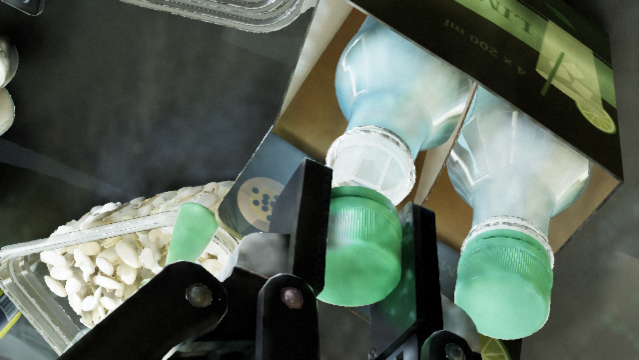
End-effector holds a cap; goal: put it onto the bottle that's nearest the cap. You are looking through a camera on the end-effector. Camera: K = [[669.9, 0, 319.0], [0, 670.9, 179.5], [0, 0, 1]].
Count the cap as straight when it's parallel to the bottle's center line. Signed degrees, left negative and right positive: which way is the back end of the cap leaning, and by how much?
+15°
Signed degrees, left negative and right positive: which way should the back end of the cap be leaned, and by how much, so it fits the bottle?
-15°
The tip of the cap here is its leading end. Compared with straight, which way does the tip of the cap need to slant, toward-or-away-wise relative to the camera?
Away from the camera
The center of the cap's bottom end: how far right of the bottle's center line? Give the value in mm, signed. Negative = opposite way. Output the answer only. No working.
0
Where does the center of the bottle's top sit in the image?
(354, 207)
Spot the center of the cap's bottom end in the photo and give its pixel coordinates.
(350, 219)
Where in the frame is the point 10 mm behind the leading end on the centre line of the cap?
(349, 248)
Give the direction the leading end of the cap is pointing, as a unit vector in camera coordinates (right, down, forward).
[0.06, -0.69, 0.72]
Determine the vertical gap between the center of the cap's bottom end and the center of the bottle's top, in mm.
6
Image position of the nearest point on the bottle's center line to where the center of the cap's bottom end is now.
(348, 220)
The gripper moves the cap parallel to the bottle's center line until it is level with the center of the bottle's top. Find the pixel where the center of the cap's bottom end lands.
(356, 206)
